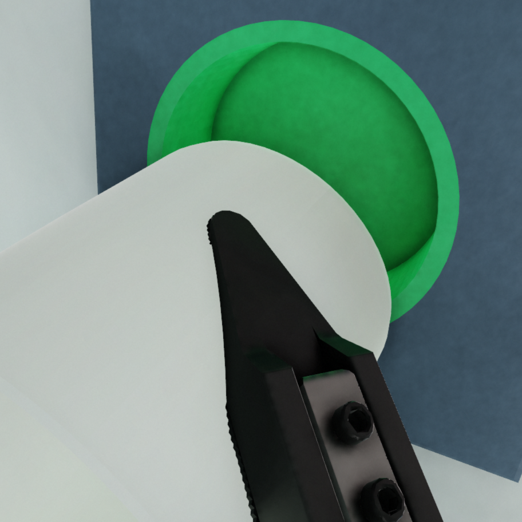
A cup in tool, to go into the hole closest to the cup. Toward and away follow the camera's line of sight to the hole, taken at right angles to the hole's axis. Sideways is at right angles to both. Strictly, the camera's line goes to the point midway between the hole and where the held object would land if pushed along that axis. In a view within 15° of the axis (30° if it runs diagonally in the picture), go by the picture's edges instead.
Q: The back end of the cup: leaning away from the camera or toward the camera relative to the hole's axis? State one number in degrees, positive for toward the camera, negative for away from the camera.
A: -13

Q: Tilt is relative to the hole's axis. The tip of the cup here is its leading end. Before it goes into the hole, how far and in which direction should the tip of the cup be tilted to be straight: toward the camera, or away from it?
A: 13° away from the camera

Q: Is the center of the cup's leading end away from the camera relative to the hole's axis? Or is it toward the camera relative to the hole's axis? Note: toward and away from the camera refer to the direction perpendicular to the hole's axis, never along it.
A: away

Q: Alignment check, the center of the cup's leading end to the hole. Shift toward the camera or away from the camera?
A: toward

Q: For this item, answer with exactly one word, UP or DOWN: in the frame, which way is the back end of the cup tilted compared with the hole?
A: DOWN

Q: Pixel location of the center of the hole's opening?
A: [287, 196]

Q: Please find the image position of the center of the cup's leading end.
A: [260, 268]

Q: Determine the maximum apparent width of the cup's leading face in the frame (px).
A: 281 px

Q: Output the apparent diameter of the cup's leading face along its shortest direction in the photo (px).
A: 189 px

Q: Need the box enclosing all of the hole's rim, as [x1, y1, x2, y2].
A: [161, 42, 438, 324]

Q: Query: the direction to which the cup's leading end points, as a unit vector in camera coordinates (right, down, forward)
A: [0.48, -0.50, 0.72]

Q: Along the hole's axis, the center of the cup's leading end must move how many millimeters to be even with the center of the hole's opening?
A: 9.7 mm

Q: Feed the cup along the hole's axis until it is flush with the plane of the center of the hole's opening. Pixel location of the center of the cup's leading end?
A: [274, 254]

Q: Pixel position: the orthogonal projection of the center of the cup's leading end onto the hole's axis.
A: [273, 208]

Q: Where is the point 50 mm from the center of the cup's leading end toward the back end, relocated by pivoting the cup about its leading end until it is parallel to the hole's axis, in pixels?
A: [153, 377]
